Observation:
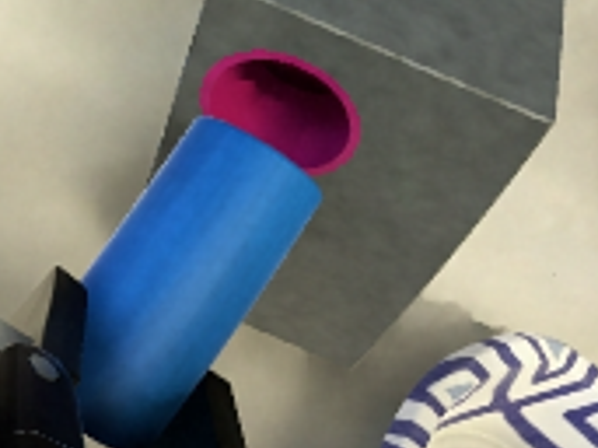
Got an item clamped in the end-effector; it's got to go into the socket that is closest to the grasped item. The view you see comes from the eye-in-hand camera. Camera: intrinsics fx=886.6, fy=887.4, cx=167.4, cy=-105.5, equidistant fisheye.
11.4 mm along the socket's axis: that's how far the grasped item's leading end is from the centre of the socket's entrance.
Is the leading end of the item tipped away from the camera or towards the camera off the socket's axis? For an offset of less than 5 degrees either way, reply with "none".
Towards
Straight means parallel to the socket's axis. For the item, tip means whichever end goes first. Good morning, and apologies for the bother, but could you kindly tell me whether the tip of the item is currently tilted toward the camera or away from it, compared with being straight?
Toward
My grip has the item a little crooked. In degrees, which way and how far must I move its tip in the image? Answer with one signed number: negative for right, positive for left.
8°
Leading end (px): (260, 157)
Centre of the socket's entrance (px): (278, 117)
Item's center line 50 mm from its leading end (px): (111, 370)
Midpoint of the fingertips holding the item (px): (112, 366)
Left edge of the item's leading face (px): (197, 116)
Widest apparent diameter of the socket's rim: 147 px
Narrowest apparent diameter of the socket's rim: 102 px
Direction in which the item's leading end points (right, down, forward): [0.56, -0.74, 0.37]
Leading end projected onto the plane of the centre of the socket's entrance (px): (278, 118)
